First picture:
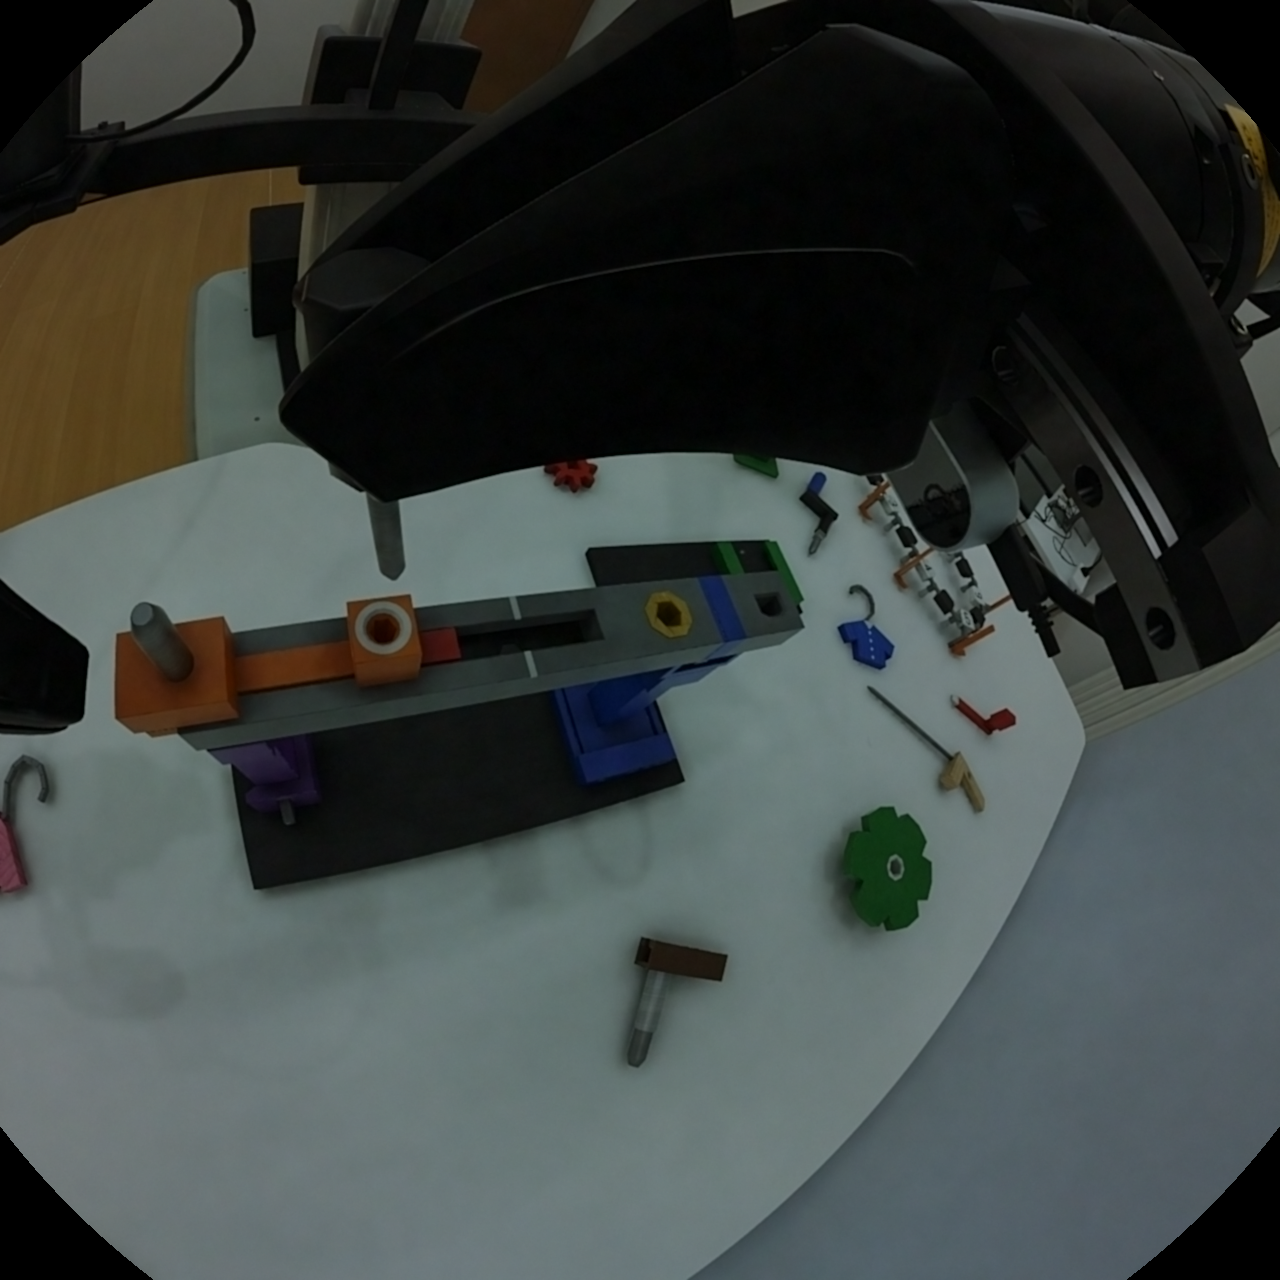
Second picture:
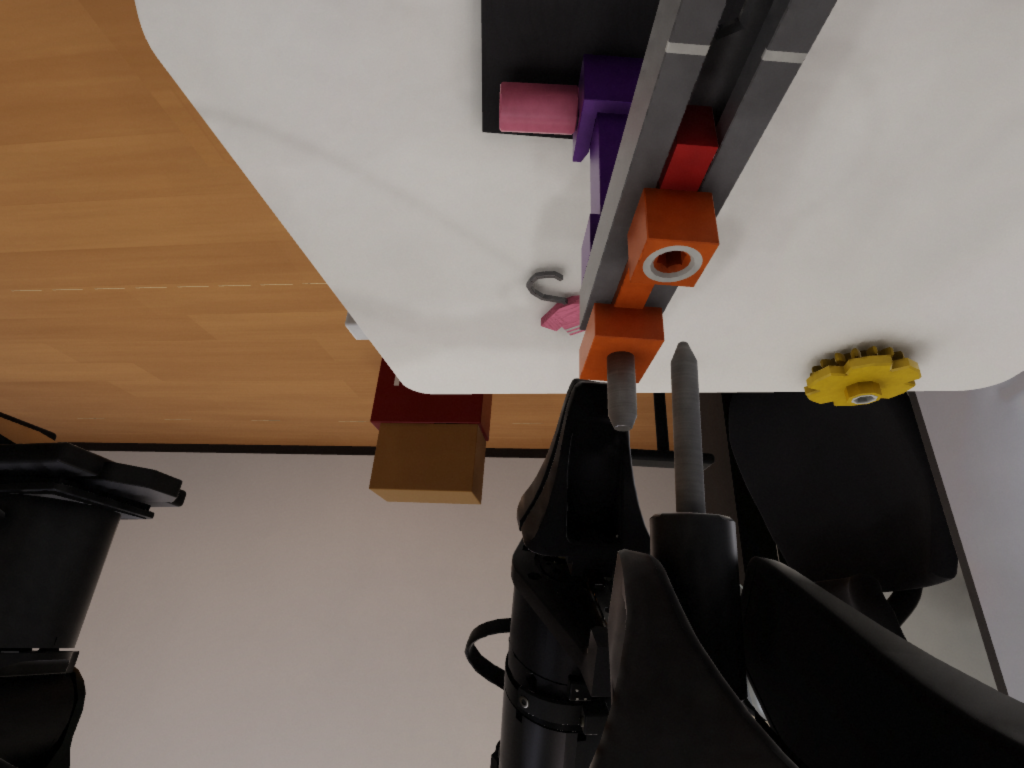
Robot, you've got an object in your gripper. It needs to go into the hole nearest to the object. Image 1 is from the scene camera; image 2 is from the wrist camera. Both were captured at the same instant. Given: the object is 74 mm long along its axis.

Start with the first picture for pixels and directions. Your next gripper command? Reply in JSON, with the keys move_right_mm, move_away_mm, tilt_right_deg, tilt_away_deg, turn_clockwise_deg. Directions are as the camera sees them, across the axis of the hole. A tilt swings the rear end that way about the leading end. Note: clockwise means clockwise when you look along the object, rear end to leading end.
{"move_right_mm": -1.9, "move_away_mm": -0.3, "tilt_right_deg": 7, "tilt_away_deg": 2, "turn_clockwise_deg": 0}

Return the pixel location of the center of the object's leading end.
[394, 577]

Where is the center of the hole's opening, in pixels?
[383, 627]

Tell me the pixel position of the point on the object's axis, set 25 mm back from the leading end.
[384, 510]

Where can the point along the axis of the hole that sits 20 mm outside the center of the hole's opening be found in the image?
[385, 588]

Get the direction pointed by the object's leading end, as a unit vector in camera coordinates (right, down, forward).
[-0.30, 0.40, 0.87]

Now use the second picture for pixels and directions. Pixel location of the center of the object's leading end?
[682, 342]

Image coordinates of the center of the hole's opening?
[672, 264]

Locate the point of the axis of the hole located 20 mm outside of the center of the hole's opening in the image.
[678, 330]

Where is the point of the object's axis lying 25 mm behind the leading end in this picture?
[687, 446]

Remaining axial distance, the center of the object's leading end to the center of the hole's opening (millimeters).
24.6 mm

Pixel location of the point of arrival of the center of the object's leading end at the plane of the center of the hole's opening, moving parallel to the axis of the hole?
[674, 260]

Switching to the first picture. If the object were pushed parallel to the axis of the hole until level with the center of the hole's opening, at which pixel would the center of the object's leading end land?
[390, 626]
